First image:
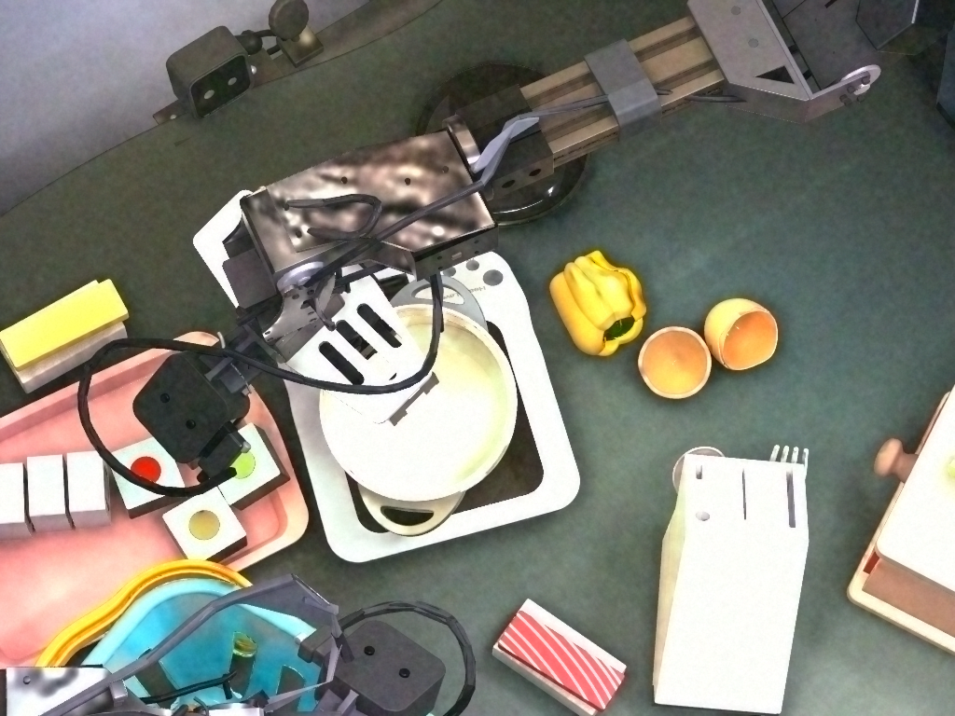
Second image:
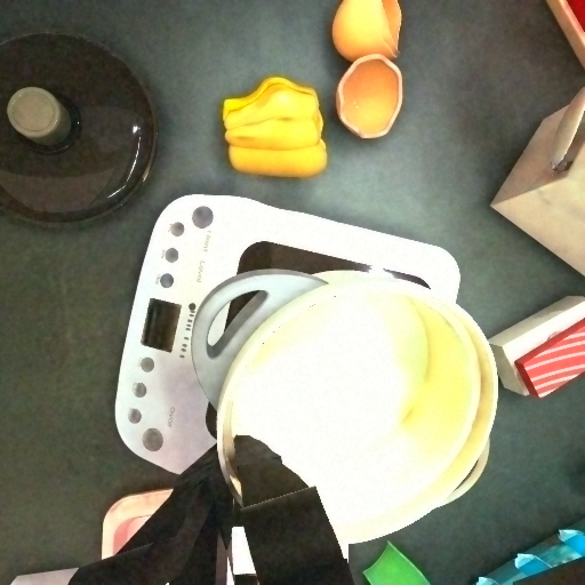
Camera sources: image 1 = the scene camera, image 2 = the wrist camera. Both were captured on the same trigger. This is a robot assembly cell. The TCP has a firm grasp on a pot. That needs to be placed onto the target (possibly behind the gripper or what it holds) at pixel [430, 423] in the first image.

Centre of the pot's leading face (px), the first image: (431, 413)
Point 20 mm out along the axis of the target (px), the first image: (431, 413)
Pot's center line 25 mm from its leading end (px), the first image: (425, 408)
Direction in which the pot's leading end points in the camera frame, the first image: [0.13, 0.13, 0.98]
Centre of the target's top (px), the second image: (321, 358)
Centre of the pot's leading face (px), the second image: (325, 362)
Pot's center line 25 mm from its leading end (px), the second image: (341, 385)
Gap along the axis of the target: 15.6 mm
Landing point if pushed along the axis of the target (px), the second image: (320, 356)
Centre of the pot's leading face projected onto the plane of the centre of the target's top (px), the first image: (431, 421)

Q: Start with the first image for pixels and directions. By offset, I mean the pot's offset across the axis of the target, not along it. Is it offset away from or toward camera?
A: Away

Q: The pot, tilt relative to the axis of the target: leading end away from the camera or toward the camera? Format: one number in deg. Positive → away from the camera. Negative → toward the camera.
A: +12

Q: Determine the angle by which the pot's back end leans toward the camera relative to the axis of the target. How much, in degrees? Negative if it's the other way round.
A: +12

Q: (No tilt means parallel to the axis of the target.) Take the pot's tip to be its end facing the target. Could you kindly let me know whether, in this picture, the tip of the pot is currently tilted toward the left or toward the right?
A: The tip is tilted toward the right.
